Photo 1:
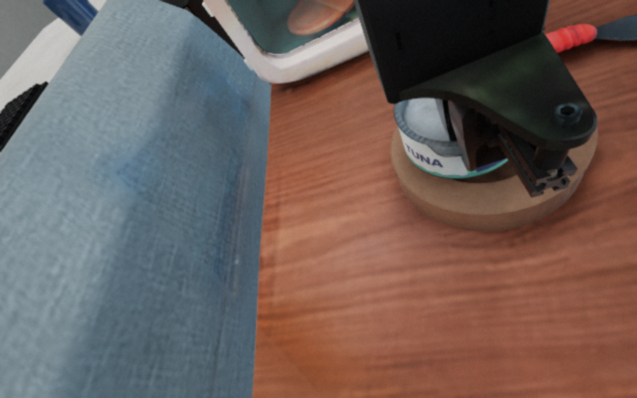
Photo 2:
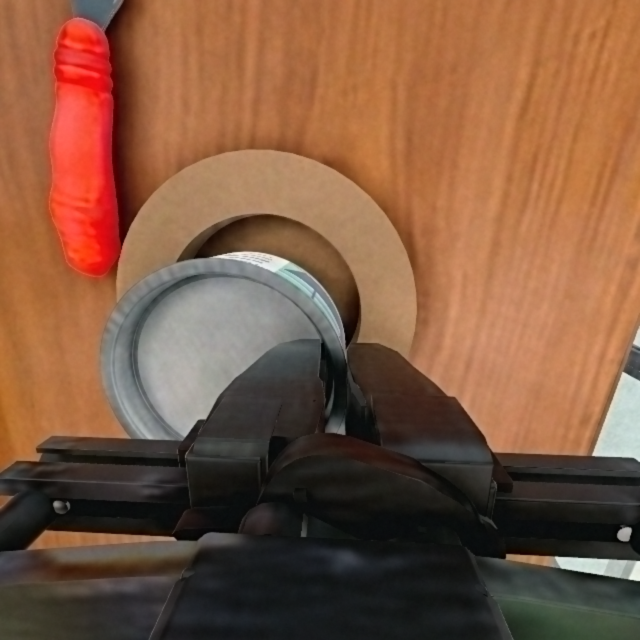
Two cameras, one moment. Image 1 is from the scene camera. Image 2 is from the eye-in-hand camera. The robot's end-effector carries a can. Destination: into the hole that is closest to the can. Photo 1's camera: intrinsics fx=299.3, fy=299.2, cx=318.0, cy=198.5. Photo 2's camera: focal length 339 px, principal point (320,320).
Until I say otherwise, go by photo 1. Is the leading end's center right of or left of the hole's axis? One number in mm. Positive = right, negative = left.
-11
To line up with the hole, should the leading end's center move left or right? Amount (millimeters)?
11 mm right
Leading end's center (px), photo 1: (459,134)
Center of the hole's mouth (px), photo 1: (479,133)
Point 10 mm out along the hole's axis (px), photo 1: (479,122)
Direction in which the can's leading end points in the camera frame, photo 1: [0.41, 0.47, 0.78]
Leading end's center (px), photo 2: (252,344)
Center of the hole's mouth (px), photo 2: (262,315)
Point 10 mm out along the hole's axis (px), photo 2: (255,324)
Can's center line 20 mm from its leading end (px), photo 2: (235,367)
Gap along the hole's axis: 2 mm
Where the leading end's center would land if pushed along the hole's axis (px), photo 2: (254,342)
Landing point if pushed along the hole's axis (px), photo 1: (459,136)
